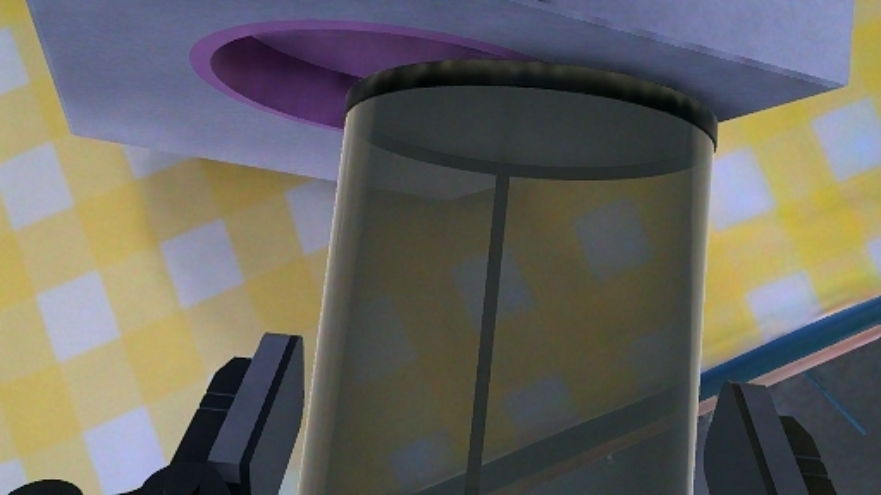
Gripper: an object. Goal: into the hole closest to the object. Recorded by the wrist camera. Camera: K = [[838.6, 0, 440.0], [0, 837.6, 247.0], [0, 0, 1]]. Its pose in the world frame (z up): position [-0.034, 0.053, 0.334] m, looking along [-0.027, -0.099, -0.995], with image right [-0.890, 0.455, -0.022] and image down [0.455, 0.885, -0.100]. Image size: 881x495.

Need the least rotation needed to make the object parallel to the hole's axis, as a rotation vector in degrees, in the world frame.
[0, 0, -1]

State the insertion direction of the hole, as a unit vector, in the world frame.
[-0.56, -0.83, 0.00]

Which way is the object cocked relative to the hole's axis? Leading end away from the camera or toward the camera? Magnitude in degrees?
0°
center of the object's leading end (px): (527, 120)
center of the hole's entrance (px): (399, 97)
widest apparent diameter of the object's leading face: 373 px
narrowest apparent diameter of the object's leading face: 100 px
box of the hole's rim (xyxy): [210, 29, 585, 143]
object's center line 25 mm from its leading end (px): (517, 229)
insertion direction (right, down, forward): [0.12, -0.99, 0.10]
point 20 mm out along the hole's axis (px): (388, 183)
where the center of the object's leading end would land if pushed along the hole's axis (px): (528, 110)
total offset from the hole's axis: 29.7 mm
